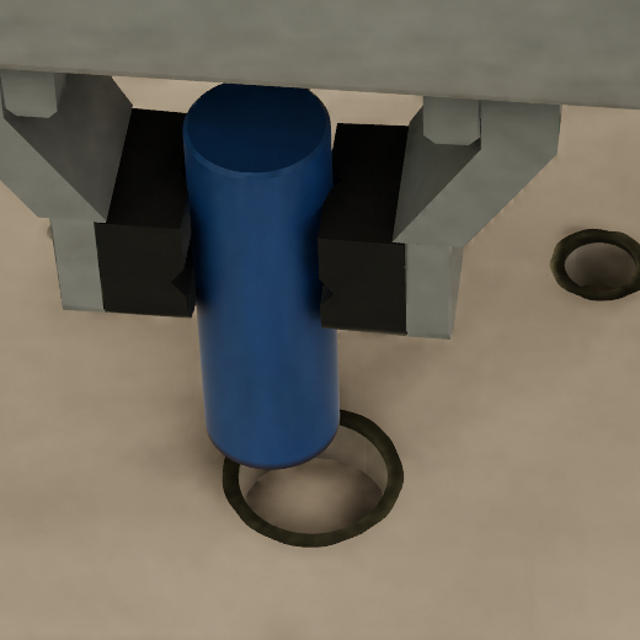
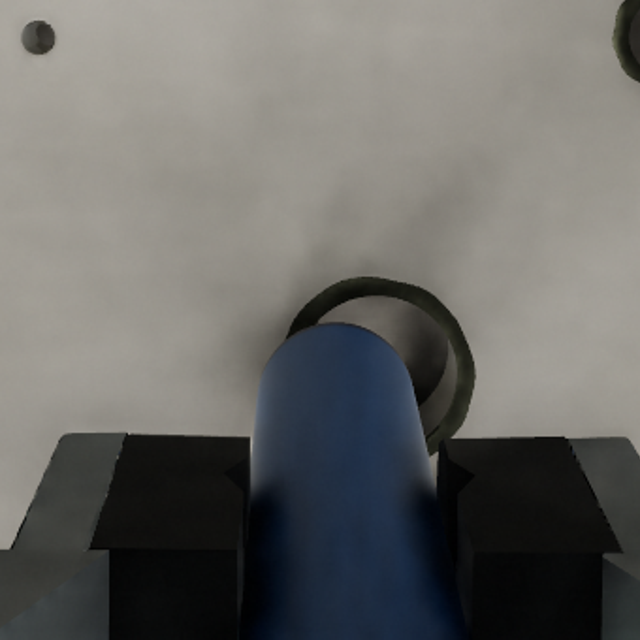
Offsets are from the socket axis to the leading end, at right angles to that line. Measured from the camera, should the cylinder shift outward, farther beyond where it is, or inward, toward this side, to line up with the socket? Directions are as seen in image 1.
Inward

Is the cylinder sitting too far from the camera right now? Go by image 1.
Yes

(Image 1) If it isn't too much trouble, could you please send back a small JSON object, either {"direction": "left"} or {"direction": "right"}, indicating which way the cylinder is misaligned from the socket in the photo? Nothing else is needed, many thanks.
{"direction": "left"}
